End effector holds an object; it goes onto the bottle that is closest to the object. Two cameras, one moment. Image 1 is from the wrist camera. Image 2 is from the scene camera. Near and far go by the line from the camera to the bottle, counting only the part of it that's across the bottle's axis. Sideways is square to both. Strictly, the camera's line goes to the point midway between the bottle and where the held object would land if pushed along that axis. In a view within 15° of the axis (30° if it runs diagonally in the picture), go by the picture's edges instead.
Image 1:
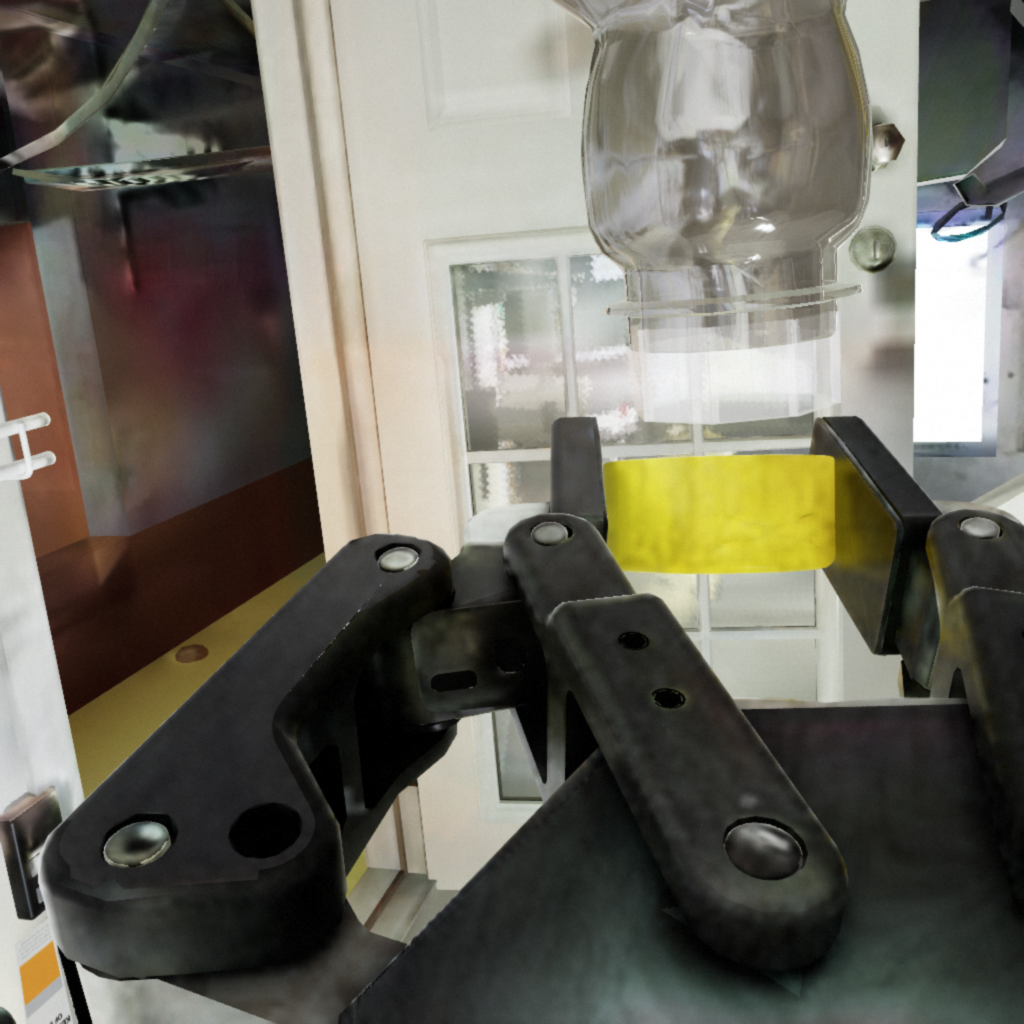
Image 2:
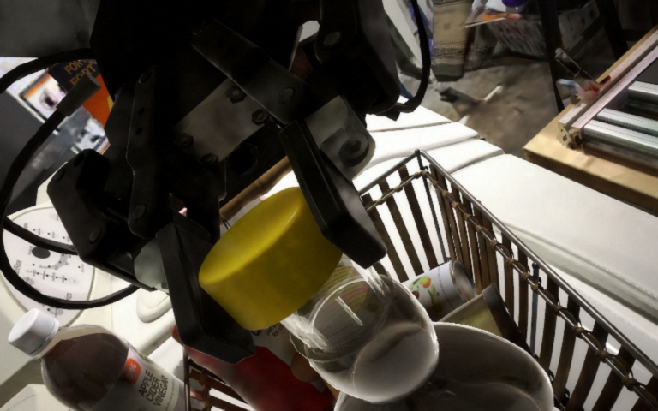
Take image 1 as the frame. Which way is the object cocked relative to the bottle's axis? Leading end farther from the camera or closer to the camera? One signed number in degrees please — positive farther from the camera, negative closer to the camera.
+14
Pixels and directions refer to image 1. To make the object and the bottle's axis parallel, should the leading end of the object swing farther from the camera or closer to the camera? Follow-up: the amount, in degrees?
14° closer
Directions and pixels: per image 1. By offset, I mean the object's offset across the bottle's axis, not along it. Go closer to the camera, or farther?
Closer.
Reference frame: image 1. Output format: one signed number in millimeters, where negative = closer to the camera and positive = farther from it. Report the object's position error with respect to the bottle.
7
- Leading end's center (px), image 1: [716, 460]
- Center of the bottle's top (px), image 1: [734, 407]
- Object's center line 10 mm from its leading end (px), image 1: [717, 526]
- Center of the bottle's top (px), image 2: [310, 275]
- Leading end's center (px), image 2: [291, 276]
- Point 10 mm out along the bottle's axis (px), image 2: [290, 253]
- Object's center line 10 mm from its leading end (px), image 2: [265, 249]
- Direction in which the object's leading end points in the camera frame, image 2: [0.61, 0.72, 0.33]
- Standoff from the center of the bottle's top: 9 mm
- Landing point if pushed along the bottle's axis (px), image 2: [310, 295]
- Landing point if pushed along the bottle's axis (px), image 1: [713, 402]
